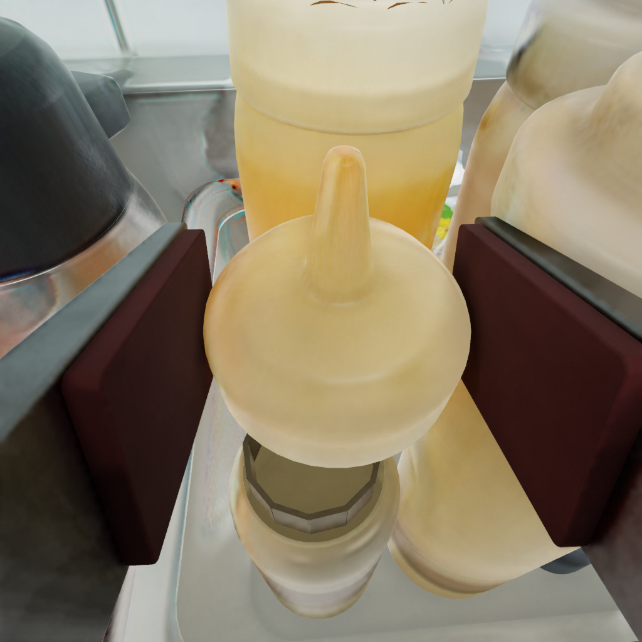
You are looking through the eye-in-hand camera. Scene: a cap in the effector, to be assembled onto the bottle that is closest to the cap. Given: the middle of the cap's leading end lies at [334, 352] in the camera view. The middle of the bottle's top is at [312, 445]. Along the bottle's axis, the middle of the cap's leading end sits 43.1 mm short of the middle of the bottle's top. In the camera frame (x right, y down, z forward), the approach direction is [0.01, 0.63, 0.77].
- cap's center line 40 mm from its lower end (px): [344, 161]
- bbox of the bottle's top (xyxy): [242, 385, 381, 518]
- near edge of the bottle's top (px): [312, 519]
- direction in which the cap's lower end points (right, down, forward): [0.00, 0.57, 0.82]
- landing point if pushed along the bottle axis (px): [332, 448]
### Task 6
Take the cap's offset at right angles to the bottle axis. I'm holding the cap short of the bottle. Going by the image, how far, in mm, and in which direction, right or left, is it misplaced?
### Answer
5.2 mm, right
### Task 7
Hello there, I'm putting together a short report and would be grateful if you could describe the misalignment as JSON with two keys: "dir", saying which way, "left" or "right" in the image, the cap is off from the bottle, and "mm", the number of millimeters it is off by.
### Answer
{"dir": "right", "mm": 5.2}
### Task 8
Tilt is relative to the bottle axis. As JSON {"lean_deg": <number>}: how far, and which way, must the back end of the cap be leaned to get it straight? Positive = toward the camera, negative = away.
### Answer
{"lean_deg": -5}
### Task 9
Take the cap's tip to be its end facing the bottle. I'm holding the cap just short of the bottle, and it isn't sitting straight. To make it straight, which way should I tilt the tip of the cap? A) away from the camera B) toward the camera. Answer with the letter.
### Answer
B
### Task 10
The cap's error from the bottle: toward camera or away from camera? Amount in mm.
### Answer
Toward camera, 0.9 mm.
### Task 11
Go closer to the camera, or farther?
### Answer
Farther.
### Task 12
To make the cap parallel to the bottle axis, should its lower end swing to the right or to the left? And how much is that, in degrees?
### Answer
right, 1°
